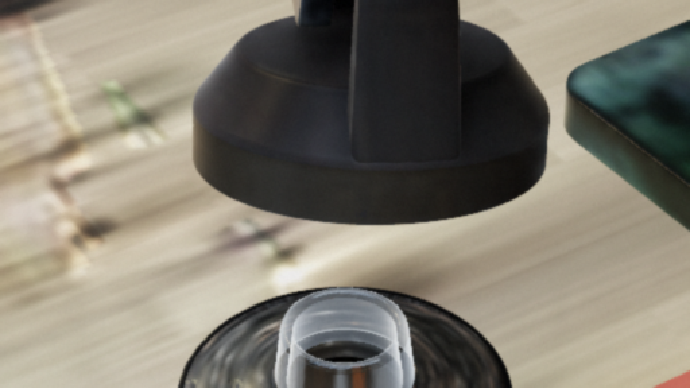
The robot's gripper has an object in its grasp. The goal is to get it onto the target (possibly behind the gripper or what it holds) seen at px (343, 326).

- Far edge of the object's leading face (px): [367, 96]
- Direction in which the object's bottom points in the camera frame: [-0.02, 0.93, 0.38]
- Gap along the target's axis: 32.8 mm
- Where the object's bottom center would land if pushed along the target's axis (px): [369, 274]
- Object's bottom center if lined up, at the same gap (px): [342, 207]
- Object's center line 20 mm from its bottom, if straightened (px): [369, 79]

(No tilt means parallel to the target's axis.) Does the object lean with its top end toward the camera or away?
away

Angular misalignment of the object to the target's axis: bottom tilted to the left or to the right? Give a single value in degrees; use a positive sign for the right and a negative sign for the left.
-1

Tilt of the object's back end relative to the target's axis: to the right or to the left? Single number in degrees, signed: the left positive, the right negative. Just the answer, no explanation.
-1

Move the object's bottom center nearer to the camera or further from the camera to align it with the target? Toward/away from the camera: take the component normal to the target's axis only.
Nearer

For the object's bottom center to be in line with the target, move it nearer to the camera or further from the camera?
Nearer
